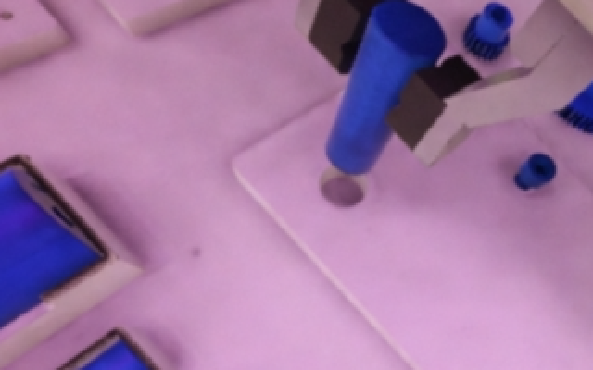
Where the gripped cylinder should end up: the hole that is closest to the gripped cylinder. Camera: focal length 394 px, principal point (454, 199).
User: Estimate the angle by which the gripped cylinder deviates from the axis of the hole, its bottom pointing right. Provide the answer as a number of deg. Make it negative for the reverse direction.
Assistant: -7
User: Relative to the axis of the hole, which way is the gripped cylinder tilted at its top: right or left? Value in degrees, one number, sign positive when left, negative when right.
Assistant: -7
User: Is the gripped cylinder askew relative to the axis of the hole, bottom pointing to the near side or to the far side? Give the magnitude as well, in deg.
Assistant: 8° to the near side
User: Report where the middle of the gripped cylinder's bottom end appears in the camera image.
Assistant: (351, 152)
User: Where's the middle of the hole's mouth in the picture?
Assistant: (344, 184)
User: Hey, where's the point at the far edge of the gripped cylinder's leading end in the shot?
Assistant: (355, 131)
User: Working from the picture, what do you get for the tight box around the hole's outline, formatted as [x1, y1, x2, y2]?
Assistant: [319, 163, 368, 206]
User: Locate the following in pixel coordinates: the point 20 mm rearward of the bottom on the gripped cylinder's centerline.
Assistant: (370, 112)
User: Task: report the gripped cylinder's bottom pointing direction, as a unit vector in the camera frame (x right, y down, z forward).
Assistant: [-0.45, 0.42, 0.79]
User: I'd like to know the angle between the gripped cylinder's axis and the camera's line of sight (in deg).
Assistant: 35
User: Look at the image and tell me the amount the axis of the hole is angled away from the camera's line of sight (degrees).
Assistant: 21
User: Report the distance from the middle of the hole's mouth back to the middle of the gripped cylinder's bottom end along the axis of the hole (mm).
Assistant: 26.0
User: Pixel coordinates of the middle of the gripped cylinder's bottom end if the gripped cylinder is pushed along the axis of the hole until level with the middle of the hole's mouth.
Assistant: (345, 183)
